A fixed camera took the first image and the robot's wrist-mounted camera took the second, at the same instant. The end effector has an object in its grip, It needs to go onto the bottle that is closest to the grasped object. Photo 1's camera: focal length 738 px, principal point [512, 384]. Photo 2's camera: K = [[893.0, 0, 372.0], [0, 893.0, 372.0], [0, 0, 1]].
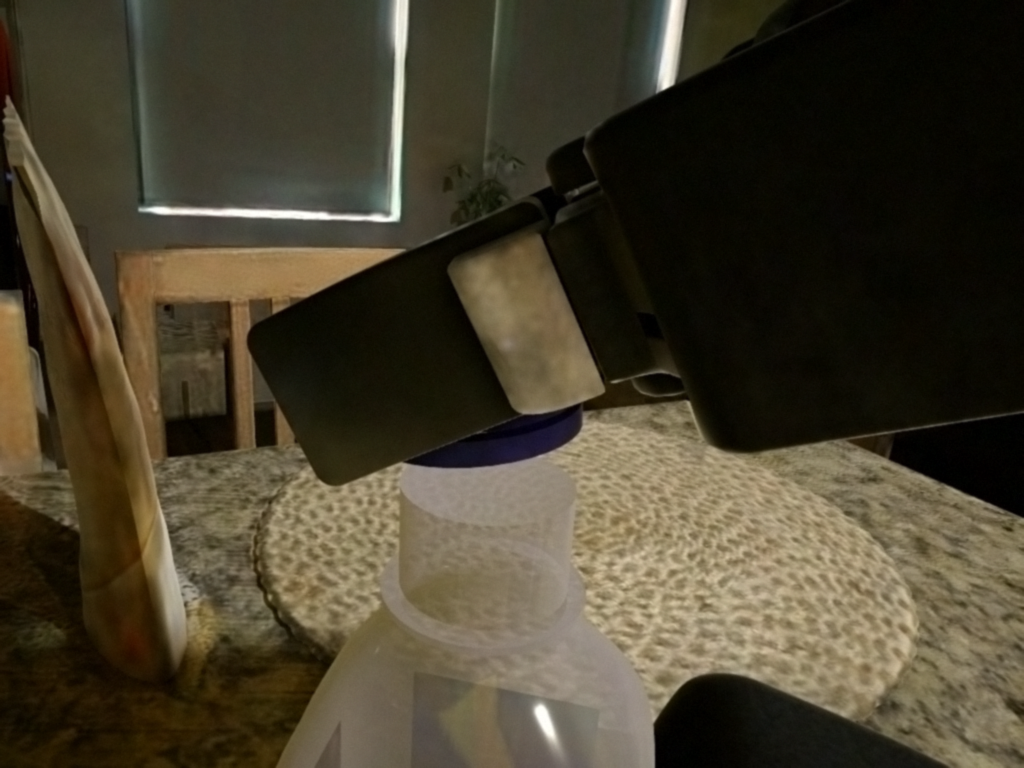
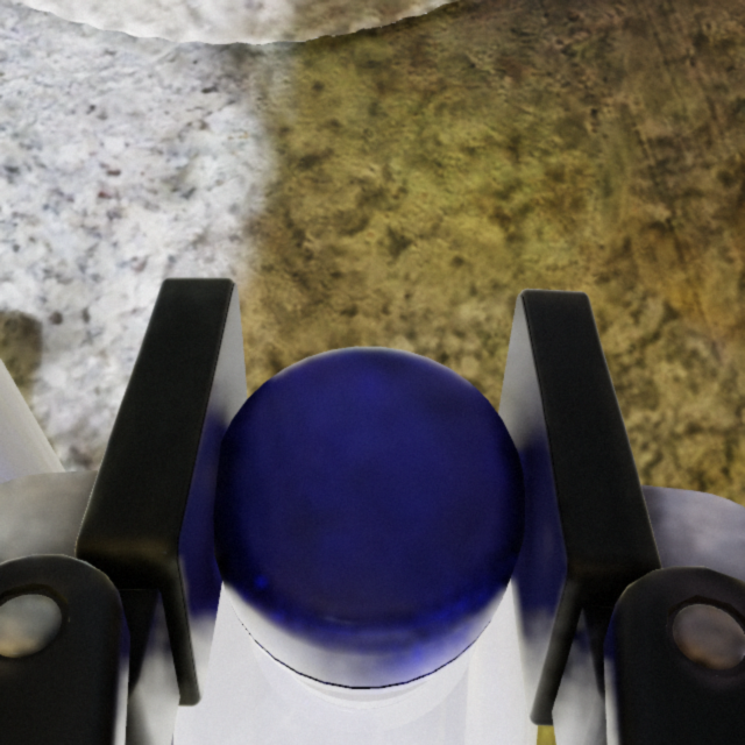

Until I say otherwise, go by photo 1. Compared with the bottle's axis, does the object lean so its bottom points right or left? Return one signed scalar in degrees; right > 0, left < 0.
8

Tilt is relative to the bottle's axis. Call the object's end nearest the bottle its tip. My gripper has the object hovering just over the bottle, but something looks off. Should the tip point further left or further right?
Further left.

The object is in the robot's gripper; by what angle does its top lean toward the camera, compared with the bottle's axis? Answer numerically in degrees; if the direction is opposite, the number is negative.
-1

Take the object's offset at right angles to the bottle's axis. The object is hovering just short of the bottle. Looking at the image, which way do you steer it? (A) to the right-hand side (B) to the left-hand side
A

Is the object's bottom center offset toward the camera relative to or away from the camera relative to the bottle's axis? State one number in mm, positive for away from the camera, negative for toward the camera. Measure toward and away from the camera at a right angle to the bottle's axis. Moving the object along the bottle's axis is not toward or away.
0
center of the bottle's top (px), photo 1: [488, 481]
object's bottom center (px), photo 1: [476, 425]
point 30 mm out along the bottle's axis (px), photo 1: [504, 280]
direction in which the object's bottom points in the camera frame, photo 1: [0.05, 0.95, 0.29]
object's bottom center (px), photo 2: [365, 547]
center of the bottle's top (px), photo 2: [364, 582]
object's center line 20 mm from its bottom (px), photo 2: [367, 475]
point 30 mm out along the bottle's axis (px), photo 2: [366, 529]
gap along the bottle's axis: 9 mm
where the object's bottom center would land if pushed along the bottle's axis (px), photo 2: [365, 561]
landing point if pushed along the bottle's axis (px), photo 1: [472, 479]

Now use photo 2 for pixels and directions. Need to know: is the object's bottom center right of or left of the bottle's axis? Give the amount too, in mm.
0 mm
